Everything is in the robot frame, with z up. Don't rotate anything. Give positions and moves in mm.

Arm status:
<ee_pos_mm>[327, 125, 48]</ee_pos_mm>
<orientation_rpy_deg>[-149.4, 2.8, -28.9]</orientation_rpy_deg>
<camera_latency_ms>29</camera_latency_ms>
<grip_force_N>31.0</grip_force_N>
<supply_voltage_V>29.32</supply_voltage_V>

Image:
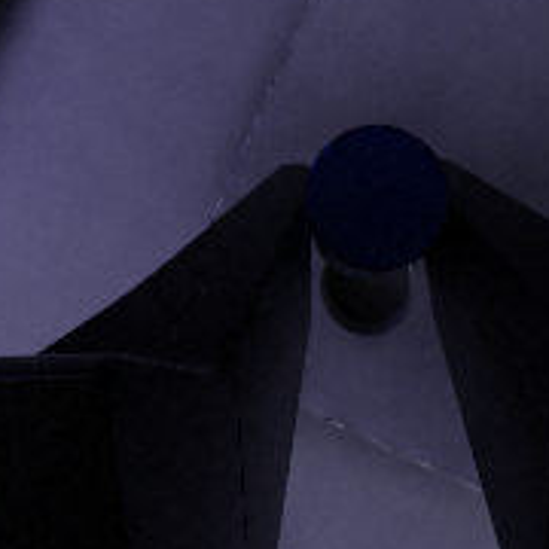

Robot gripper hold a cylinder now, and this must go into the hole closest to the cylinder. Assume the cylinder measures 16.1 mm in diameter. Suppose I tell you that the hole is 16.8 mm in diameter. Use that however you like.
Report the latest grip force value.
31.0 N

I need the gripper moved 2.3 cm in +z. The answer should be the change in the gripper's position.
[0, 0, 23]
